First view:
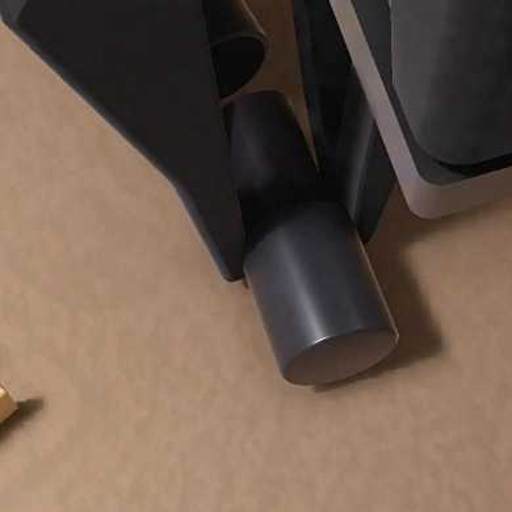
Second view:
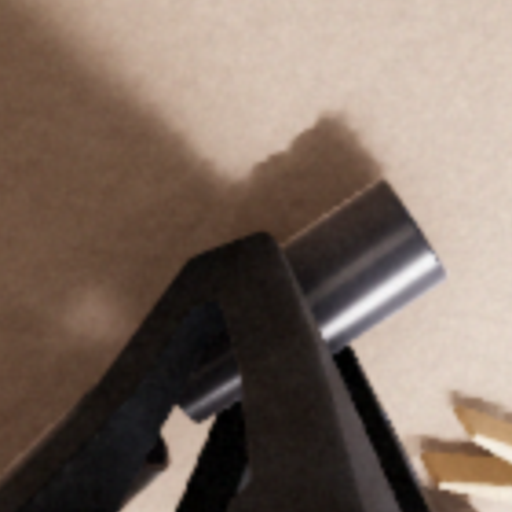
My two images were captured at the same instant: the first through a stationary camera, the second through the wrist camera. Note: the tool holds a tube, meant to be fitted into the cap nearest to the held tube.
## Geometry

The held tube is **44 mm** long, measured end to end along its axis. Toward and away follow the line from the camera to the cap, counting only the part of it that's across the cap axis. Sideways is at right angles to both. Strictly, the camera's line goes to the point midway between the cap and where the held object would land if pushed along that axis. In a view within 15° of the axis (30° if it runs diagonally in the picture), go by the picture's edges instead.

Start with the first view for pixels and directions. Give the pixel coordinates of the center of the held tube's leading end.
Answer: (250, 118)
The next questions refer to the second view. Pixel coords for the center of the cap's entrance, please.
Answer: (130, 426)
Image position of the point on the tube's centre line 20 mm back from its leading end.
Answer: (285, 314)
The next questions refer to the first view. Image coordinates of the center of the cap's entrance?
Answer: (222, 71)
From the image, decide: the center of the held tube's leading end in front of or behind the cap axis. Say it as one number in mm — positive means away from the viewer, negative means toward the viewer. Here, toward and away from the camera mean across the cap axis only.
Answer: -0.4
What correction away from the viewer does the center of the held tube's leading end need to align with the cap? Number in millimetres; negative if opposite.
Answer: 0.4
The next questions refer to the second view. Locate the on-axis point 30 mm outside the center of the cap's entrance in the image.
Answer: (268, 298)
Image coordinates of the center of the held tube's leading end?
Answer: (177, 385)
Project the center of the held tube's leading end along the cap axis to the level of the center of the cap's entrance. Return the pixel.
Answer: (132, 428)
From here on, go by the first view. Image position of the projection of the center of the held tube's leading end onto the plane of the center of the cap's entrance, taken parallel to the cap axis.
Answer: (221, 70)
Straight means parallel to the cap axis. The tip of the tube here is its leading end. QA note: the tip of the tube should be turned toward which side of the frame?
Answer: Left
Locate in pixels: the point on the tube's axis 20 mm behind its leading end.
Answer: (289, 223)
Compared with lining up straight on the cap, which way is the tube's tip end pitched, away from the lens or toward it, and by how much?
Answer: Away from the lens, 5°
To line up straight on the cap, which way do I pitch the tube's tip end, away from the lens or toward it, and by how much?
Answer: Toward the lens, 5°
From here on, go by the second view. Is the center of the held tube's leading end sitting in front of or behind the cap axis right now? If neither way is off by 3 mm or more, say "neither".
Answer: neither
